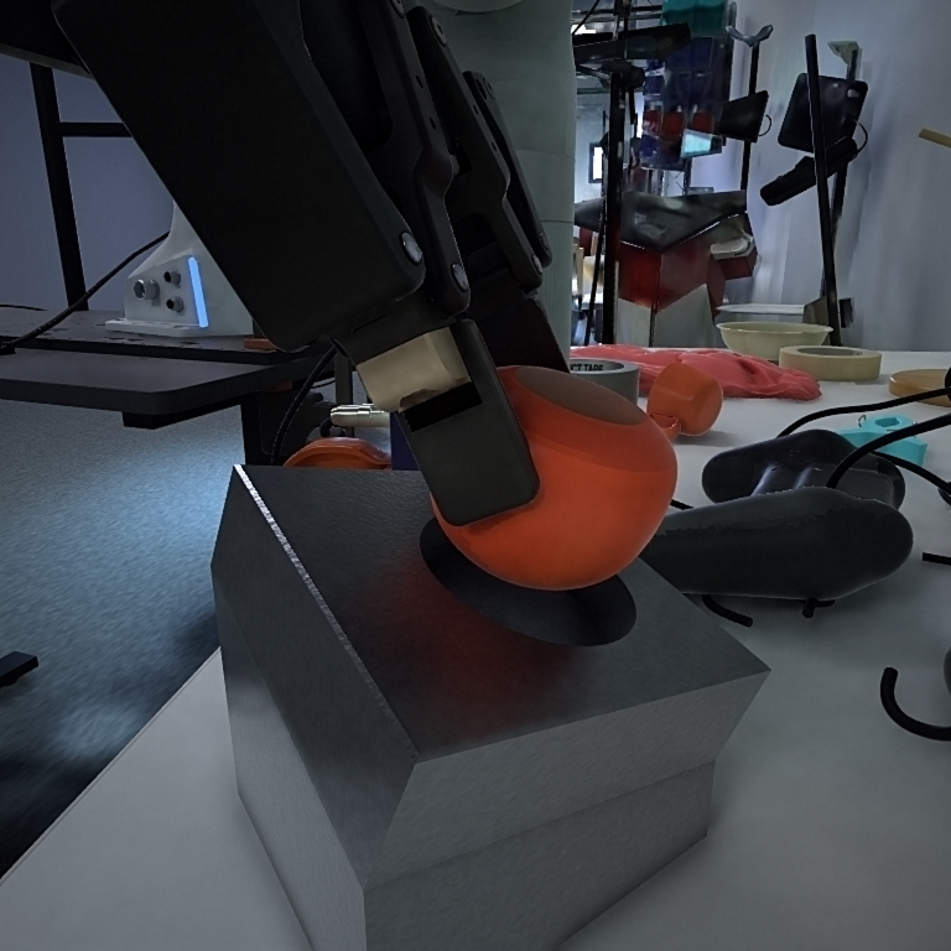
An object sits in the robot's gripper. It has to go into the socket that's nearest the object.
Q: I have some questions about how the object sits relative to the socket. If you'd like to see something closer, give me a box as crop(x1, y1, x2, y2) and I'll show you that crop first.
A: crop(330, 310, 760, 740)
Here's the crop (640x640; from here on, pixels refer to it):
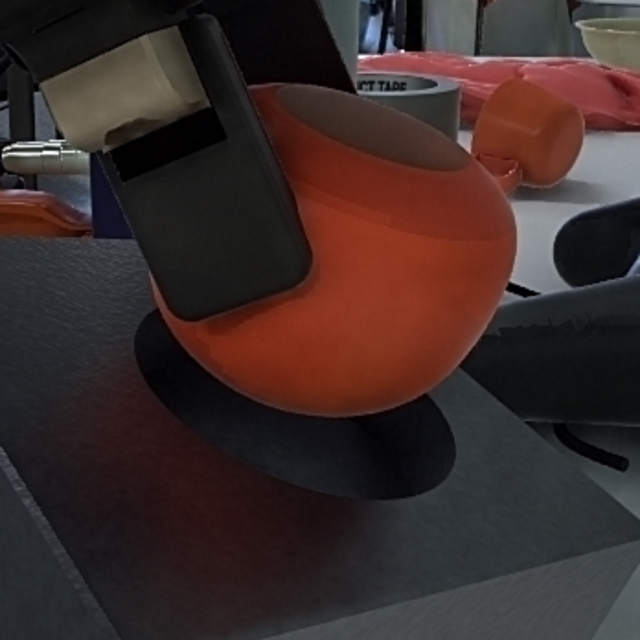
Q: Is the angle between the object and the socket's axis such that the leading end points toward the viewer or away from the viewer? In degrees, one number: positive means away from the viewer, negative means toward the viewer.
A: 1
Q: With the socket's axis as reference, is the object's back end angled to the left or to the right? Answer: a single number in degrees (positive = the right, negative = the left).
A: -1
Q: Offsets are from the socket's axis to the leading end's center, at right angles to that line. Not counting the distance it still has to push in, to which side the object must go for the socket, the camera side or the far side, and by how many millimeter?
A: To the camera side, 4.1 mm.
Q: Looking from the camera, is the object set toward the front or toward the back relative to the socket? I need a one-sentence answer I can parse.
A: It is set toward the back.
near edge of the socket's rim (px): (262,472)
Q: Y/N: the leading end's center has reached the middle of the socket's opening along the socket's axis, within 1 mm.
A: yes
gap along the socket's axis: 0.7 mm
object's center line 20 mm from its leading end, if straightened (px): (320,259)
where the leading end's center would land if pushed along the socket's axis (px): (276,365)
